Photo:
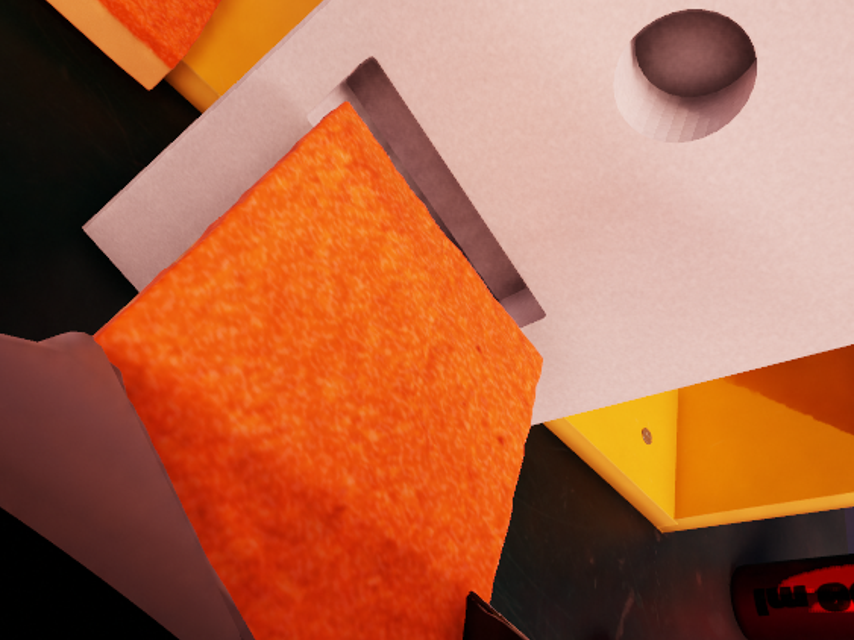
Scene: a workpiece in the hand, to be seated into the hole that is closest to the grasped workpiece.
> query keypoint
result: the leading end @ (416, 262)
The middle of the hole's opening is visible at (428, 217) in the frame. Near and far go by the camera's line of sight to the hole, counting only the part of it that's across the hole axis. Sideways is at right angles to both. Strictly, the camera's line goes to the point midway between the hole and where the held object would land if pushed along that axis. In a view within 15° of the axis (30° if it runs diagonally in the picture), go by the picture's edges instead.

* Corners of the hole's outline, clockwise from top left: (301, 111), (373, 54), (550, 319), (473, 347)
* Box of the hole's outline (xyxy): [301, 54, 550, 347]
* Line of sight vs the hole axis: 36°
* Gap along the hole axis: 16 mm
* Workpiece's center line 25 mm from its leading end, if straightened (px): (369, 332)
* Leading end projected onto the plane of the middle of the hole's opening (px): (441, 224)
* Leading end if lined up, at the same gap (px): (402, 255)

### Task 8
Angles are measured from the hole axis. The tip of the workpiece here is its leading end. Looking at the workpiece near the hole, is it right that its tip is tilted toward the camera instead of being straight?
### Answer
No

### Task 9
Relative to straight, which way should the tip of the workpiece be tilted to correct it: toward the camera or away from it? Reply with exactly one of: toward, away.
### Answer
toward

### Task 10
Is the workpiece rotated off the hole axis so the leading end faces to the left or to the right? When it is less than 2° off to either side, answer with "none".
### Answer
Left

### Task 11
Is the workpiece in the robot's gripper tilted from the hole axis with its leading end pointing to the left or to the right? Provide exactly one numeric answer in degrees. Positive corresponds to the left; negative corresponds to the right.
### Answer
2

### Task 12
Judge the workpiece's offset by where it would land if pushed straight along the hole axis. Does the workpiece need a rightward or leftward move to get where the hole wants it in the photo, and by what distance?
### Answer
Leftward, 3 mm

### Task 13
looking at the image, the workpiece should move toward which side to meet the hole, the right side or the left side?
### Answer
the left side

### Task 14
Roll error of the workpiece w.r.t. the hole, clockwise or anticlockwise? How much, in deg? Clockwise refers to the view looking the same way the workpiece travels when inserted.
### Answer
Anticlockwise, 3°

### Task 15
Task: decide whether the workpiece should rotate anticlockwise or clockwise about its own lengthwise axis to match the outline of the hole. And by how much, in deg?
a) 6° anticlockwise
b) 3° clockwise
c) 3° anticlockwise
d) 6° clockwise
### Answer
b
